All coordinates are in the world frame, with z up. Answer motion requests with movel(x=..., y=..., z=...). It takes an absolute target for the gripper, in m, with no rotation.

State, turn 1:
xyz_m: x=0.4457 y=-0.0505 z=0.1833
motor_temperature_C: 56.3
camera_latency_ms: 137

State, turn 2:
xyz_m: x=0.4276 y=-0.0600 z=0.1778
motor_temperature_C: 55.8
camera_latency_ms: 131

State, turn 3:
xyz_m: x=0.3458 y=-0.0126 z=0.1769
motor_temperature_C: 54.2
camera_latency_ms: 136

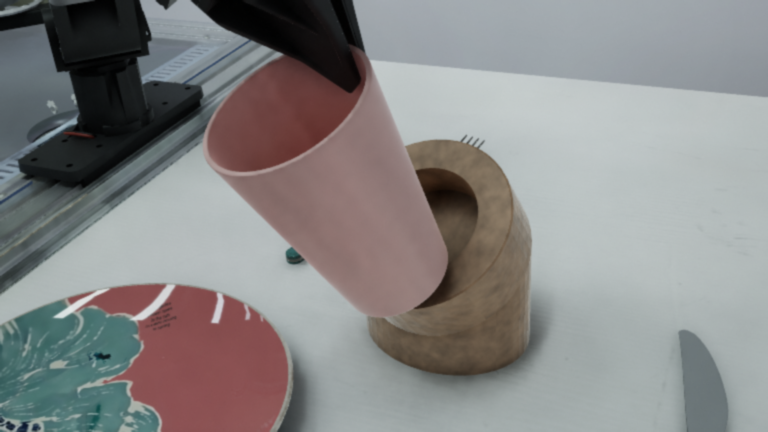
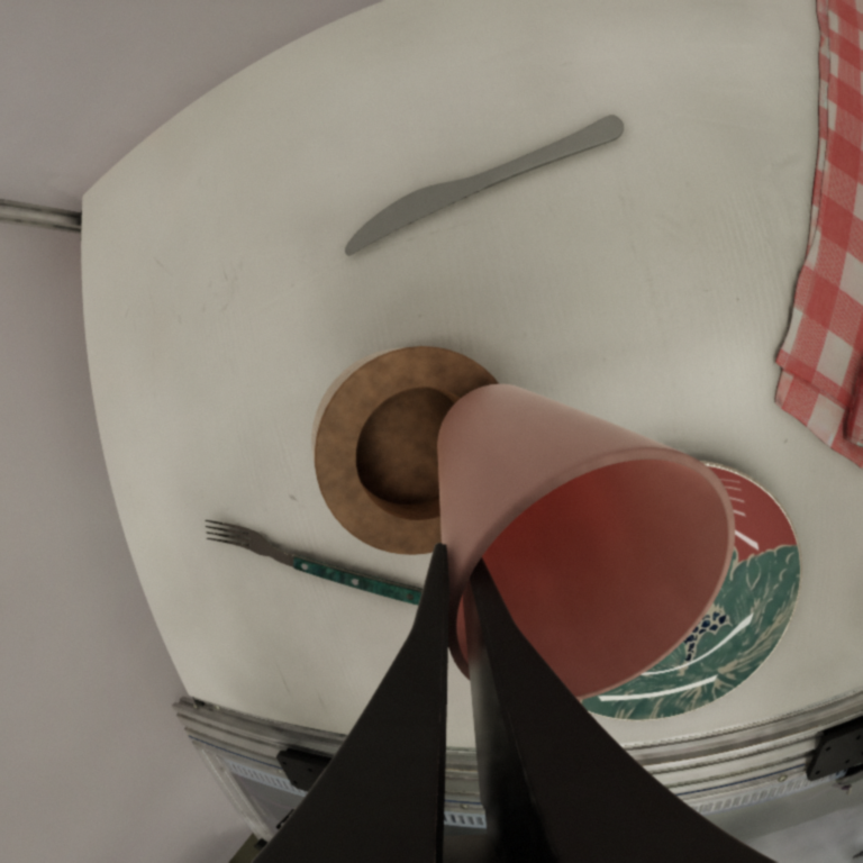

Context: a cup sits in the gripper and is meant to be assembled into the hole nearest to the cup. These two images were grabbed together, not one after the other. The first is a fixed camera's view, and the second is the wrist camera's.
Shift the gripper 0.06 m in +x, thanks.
movel(x=0.4058, y=-0.0126, z=0.1769)
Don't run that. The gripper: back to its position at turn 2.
movel(x=0.4276, y=-0.0600, z=0.1778)
